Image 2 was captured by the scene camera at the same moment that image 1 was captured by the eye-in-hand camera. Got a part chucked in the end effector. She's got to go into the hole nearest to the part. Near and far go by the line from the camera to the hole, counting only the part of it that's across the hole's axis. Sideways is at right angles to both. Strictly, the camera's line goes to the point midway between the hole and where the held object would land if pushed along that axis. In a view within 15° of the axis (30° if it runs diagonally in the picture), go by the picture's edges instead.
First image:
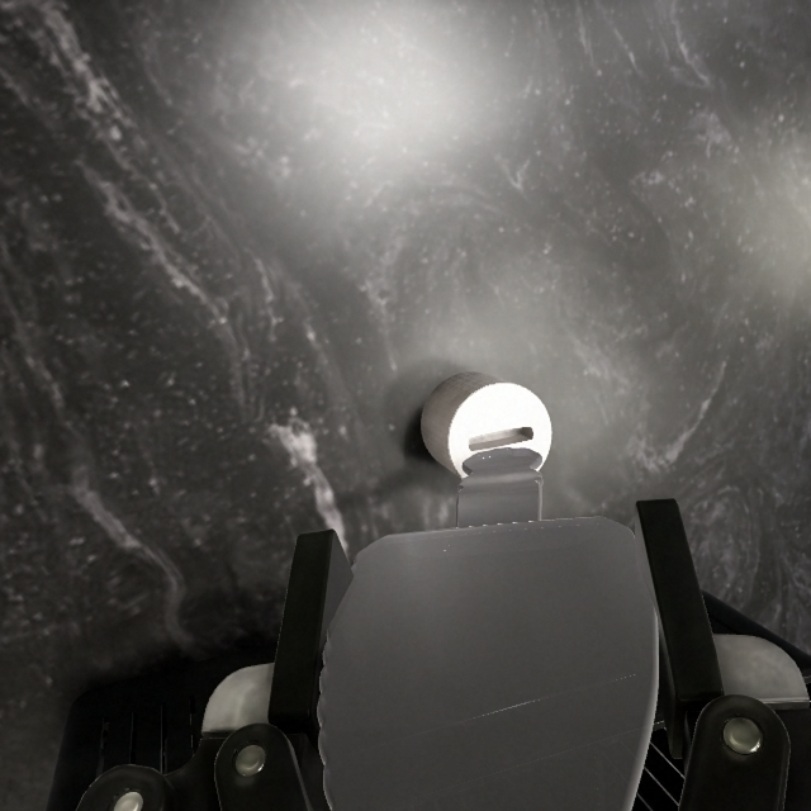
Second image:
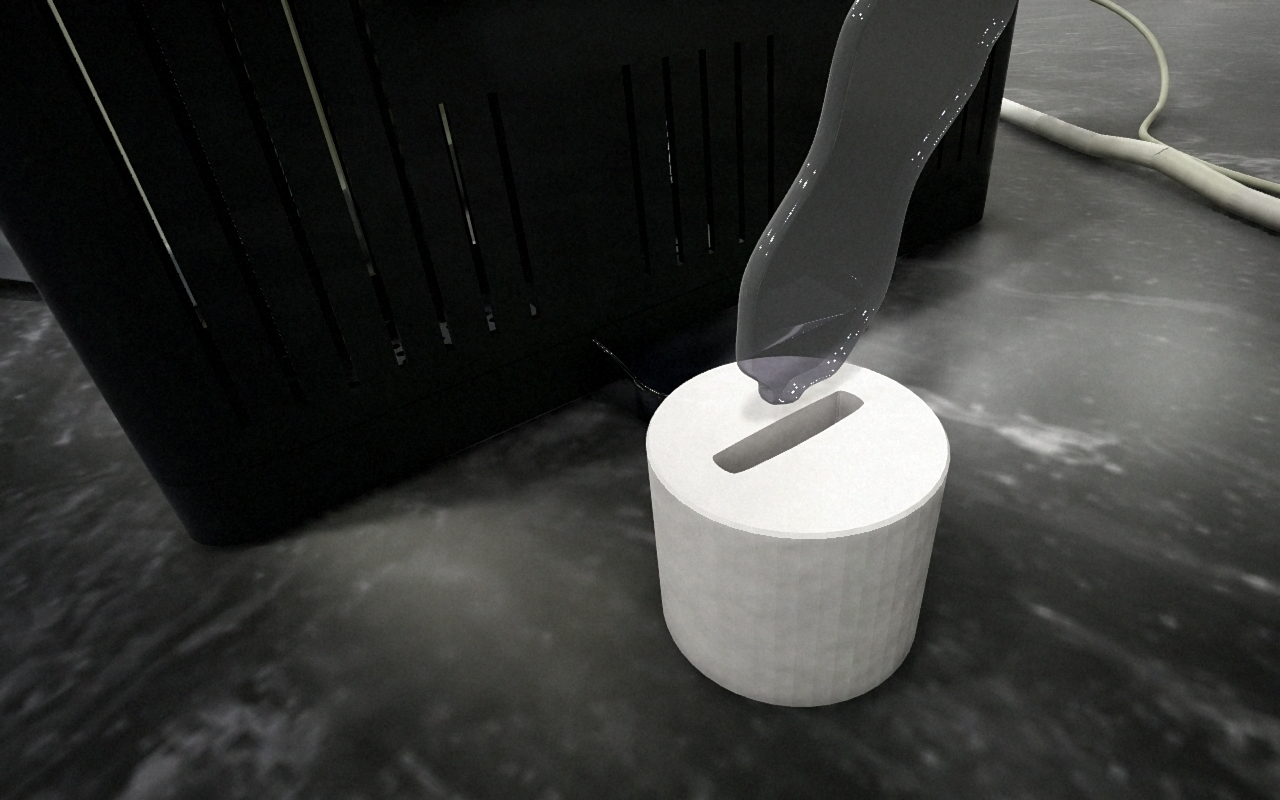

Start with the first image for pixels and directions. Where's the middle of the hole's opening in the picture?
[501, 438]
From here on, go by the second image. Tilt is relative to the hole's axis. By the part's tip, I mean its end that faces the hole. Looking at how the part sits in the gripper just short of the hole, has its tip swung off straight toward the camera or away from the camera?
Its tip has swung 13° toward the camera.
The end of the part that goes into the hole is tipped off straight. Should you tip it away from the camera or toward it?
away
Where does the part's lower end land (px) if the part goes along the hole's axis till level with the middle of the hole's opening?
[775, 414]
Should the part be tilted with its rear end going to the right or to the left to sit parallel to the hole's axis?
Left
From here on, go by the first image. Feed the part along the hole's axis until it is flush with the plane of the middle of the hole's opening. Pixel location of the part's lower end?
[500, 449]
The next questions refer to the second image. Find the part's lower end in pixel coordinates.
[775, 402]
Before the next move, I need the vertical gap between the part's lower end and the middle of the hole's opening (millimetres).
2.1
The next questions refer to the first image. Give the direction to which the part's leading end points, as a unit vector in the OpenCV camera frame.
[0.13, -0.12, 0.98]
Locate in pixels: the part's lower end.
[502, 451]
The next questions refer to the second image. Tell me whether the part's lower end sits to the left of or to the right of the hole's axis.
Left
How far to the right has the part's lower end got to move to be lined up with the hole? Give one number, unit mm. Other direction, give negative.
+2.5
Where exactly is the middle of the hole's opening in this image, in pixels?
[792, 429]
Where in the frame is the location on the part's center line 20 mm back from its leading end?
[830, 273]
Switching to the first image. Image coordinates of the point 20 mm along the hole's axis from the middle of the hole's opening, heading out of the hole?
[523, 449]
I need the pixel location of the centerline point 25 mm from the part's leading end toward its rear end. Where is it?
[501, 464]
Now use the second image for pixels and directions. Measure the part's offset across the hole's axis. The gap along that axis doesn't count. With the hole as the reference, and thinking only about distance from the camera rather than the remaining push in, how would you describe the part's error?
Further from the camera than the target
